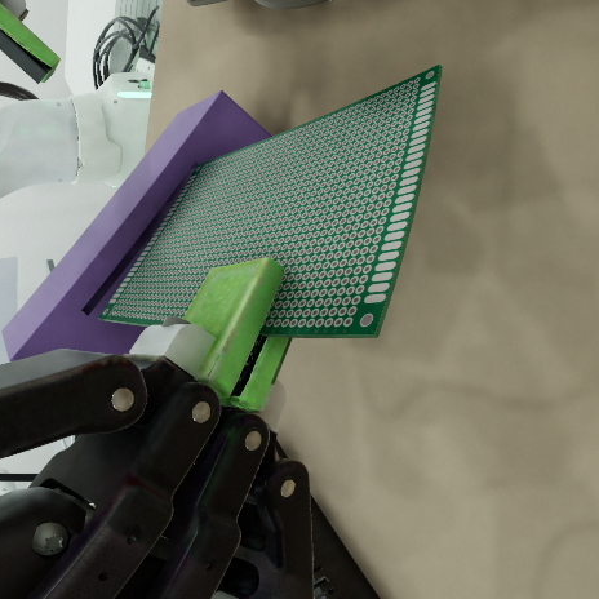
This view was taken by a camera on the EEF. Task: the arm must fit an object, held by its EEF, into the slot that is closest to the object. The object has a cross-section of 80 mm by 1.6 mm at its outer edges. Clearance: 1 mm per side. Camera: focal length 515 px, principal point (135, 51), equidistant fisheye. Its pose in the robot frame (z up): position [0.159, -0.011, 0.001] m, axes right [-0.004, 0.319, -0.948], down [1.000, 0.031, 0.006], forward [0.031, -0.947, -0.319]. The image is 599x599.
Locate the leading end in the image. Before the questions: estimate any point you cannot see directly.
(153, 238)

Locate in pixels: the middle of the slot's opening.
(144, 237)

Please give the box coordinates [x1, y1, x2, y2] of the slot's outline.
[80, 161, 201, 316]

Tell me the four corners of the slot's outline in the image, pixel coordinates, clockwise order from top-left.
(195, 161), (201, 166), (87, 316), (80, 310)

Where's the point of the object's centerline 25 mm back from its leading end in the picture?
(188, 231)

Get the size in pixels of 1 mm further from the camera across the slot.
2.3

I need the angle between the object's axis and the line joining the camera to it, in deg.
31

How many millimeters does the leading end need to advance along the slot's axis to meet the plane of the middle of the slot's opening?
11.5 mm

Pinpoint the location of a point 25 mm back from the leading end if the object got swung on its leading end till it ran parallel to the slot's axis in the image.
(176, 240)

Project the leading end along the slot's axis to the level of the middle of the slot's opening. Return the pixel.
(144, 237)

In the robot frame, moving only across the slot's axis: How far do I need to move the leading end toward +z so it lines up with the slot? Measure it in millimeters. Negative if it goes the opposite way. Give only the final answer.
-0.1

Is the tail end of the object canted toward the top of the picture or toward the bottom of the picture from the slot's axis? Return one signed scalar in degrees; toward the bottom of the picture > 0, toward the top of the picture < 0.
-8

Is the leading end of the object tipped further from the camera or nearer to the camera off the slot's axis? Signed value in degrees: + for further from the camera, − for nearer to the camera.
-11

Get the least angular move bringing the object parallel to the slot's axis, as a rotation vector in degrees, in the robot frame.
[11, 4, -5]

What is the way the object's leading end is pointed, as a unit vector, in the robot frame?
[0.41, -0.89, 0.21]
